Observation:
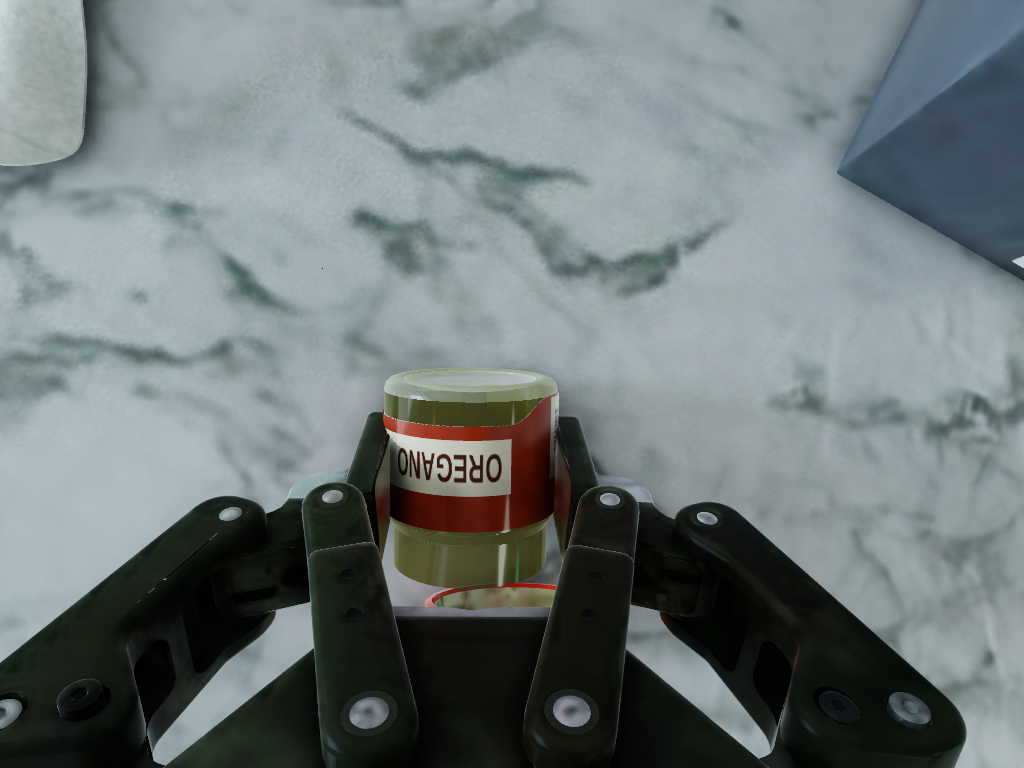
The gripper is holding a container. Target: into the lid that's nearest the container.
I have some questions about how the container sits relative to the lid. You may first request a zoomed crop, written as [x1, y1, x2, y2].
[230, 240, 650, 660]
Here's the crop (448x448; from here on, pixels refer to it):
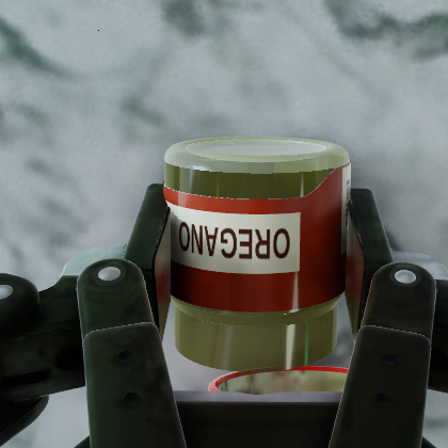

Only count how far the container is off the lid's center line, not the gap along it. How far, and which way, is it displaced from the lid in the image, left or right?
10 mm left

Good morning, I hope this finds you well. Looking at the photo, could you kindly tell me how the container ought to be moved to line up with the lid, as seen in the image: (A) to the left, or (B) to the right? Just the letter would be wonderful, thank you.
B

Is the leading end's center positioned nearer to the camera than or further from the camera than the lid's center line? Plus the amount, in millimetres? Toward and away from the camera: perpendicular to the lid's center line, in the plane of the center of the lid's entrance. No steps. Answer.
Further, 5 mm

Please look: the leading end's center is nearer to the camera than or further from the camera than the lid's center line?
Further

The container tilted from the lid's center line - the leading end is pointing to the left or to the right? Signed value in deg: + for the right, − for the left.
-1

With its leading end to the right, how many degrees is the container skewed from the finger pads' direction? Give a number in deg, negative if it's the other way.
1

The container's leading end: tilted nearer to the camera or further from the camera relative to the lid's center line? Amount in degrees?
Further, 14°

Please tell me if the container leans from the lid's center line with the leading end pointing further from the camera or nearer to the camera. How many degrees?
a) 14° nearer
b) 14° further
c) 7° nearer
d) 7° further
b

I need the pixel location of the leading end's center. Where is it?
(256, 338)

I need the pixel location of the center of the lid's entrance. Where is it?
(299, 382)

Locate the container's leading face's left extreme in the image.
(175, 338)

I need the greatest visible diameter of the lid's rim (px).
169 px

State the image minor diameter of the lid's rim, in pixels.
36 px

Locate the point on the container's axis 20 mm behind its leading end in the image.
(256, 260)

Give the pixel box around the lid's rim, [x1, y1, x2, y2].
[214, 366, 383, 402]

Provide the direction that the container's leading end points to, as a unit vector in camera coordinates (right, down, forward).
[-0.01, 0.99, 0.14]

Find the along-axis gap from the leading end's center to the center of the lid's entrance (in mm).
10 mm

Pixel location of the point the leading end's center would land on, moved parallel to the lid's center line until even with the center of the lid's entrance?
(256, 378)

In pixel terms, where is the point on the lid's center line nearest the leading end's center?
(298, 340)
